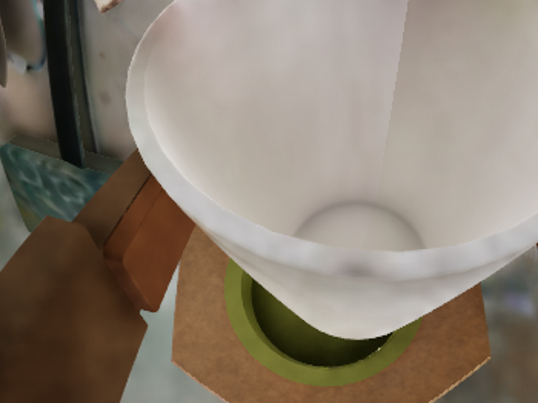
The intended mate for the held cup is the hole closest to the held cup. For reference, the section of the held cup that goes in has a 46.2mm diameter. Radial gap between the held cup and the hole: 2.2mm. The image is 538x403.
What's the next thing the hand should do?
Tilt the held cup's rear end 3° to the left and 8° toward the bottom of the picture, pivoting on its leading end. Shift the held cup 9.9 mm to the left and 4.9 mm toward the bottom of the picture. Then slide it straight in.
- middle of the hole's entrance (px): (323, 284)
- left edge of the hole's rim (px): (241, 279)
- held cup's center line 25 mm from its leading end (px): (360, 224)

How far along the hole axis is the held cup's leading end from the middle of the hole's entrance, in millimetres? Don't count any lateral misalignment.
Can't tell exactly from nearly end-on: roughly 2 to 15 mm. A side view would settle it.
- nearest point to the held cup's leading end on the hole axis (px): (320, 280)
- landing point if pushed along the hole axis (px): (356, 270)
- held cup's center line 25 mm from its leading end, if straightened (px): (354, 238)
